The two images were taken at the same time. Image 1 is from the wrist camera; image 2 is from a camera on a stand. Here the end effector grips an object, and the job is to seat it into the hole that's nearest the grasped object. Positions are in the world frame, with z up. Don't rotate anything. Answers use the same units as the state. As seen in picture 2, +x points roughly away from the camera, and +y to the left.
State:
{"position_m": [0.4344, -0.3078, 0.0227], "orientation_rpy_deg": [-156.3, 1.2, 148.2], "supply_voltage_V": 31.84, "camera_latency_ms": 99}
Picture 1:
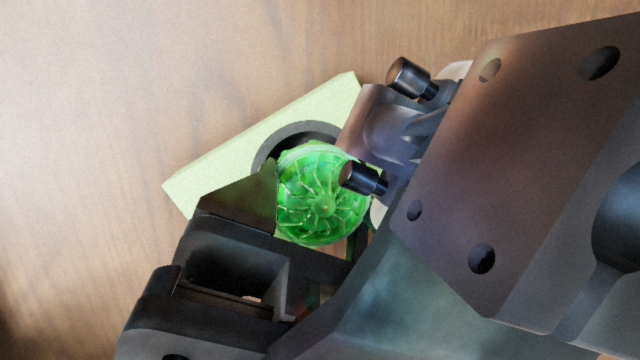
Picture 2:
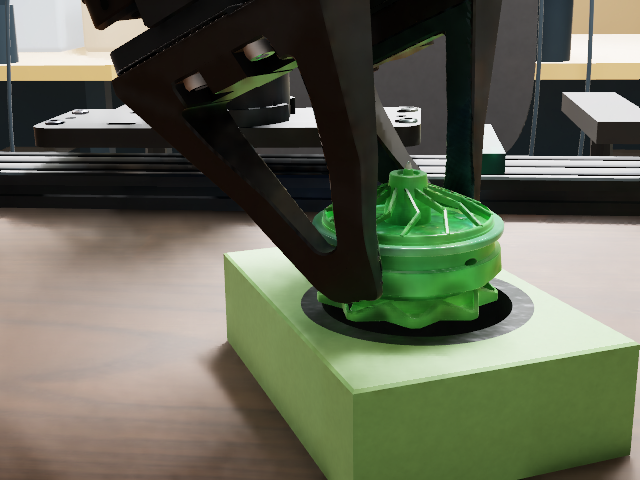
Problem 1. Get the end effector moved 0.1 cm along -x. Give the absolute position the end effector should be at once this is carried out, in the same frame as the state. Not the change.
[0.4334, -0.3078, 0.0227]
